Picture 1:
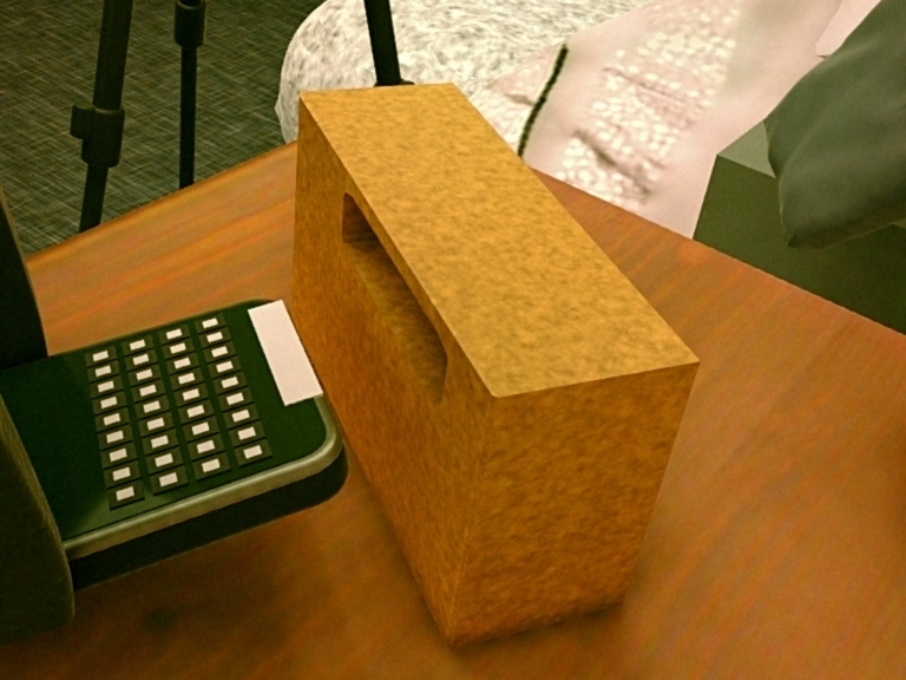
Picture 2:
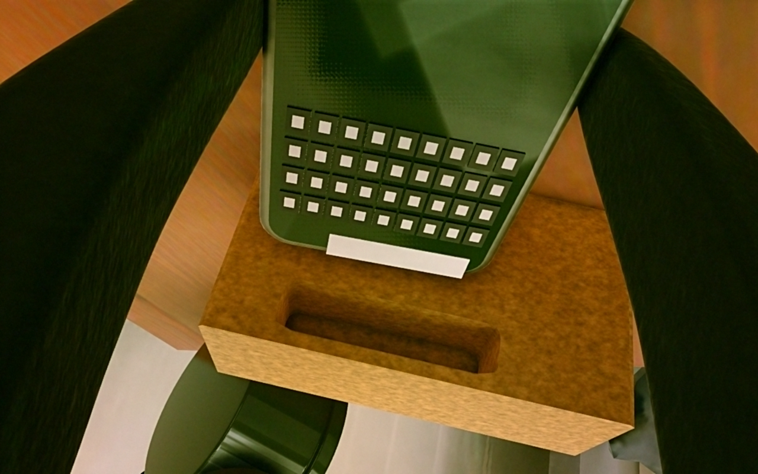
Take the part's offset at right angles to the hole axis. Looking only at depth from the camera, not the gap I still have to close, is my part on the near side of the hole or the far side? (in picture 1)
It's on the far side.

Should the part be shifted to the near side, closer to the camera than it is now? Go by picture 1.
Yes

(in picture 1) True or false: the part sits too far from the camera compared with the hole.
True

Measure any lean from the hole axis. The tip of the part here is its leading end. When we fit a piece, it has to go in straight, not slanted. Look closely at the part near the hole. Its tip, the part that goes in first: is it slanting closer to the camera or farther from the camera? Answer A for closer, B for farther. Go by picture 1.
A

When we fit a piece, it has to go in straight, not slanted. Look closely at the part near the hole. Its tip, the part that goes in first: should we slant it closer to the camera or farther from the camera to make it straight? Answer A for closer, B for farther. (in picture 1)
B

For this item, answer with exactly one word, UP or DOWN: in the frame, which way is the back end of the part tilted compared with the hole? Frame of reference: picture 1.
DOWN

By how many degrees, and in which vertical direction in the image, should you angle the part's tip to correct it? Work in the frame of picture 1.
10° down

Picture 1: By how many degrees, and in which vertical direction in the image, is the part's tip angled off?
10° up

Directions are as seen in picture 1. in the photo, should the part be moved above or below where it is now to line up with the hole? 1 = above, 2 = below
1

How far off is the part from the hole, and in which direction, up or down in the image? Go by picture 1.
15 mm down

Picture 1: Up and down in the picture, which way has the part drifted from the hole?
Down
